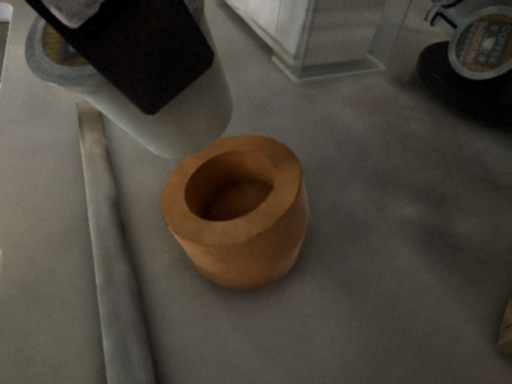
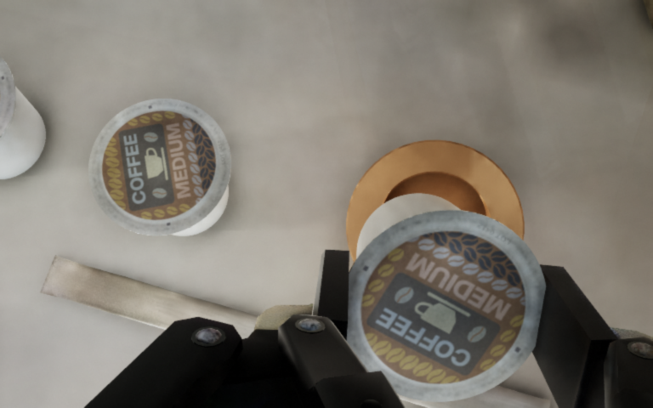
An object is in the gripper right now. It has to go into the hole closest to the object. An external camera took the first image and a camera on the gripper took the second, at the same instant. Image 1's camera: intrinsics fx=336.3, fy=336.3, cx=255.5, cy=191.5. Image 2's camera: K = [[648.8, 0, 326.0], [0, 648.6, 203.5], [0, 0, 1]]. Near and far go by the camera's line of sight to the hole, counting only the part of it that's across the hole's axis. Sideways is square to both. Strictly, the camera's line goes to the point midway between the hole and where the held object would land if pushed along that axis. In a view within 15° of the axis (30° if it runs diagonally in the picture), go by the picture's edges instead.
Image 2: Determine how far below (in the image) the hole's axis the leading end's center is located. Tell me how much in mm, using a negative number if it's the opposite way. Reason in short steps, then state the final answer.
Leading end at (415, 249), hole at (433, 228)
Gap along the axis ≈ 35.1 mm
Pushed straight in, it lands at (417, 234)
Its miss has a component of 6.8 px down in the image
Scale that way ≈ 2.74 px/mm
Offset = 6.8 / 2.74 = 2.5 mm
Final answer: 2.5
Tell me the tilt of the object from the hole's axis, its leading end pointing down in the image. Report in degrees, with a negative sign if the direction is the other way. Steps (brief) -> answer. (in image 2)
Leading end at (415, 249)
30 mm back along its center line: (433, 286)
If it were straight, that would be at (413, 266)
The difference has a component of 19.9 px down in the image
At about 3.73 px/mm, that's 19.9 / 3.73 = 5.3 mm
Its tail end leans asin(5.3 / 30) = 10° that way, so its leading end points up in the image
Final answer: -10
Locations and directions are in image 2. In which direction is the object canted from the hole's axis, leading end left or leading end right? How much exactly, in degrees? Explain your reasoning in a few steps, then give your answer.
Leading end at (415, 249)
30 mm back along its center line: (433, 286)
If it were straight, that would be at (413, 266)
The difference has a component of 20.3 px right
At about 3.82 px/mm, that's 20.3 / 3.82 = 5.3 mm
Its tail end leans asin(5.3 / 30) = 10° that way, so its leading end points left
Final answer: left, 10°
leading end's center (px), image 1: (187, 116)
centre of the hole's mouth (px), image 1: (228, 182)
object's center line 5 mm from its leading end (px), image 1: (181, 107)
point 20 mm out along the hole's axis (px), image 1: (214, 149)
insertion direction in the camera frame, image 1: [0.23, 0.64, 0.73]
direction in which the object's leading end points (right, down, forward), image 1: [0.26, 0.42, 0.87]
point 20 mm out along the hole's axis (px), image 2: (433, 235)
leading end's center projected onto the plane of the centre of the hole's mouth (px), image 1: (217, 179)
